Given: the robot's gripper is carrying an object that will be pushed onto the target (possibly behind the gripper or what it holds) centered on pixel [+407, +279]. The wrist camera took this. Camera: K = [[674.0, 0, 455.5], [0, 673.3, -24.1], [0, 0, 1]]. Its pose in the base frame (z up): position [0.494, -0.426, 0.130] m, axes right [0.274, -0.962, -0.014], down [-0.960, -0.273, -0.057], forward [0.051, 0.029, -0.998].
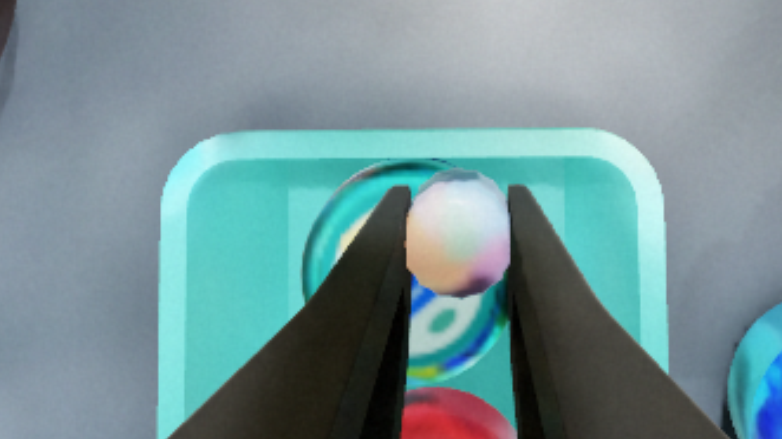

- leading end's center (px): [459, 219]
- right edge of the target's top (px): [514, 294]
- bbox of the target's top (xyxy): [301, 171, 514, 389]
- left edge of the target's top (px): [301, 263]
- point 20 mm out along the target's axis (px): [395, 337]
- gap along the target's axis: 0 mm
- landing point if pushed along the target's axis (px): [459, 218]
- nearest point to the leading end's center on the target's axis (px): [407, 280]

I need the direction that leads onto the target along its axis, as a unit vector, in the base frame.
[0.00, 0.00, -1.00]

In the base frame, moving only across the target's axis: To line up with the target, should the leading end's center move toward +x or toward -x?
-x

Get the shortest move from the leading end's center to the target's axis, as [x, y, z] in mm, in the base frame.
[-11.7, 5.4, 0.0]

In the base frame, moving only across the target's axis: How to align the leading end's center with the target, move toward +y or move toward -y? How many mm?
+y, 5 mm

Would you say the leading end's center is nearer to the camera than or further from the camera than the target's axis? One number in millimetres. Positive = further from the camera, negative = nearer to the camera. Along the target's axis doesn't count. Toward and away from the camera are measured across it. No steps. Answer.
-11

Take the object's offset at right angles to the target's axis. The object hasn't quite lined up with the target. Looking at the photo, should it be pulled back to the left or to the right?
It should be pulled back to the left.

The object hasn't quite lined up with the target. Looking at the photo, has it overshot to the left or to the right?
It has overshot to the right.

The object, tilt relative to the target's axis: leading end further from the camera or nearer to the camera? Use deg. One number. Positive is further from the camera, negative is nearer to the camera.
-1
